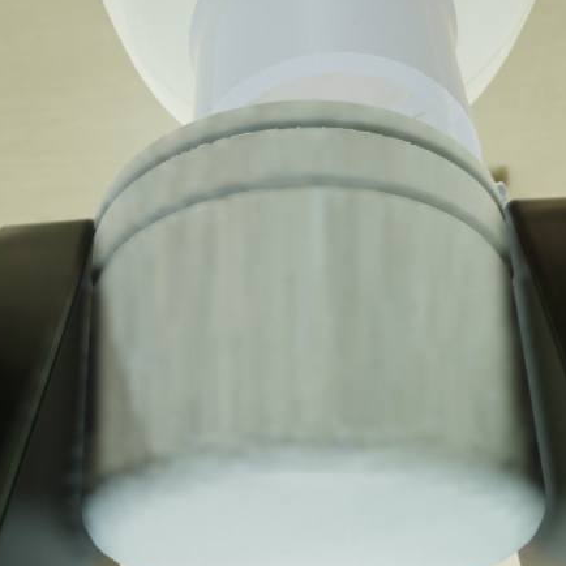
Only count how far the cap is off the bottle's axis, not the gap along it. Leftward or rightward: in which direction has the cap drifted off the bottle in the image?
Leftward
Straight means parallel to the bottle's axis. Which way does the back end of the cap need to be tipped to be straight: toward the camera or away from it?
The back end needs to be tipped toward the camera.
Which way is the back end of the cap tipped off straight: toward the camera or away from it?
The back end is tipped away from the camera.
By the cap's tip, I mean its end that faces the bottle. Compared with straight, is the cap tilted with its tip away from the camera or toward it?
It's tilted with its tip toward the camera.
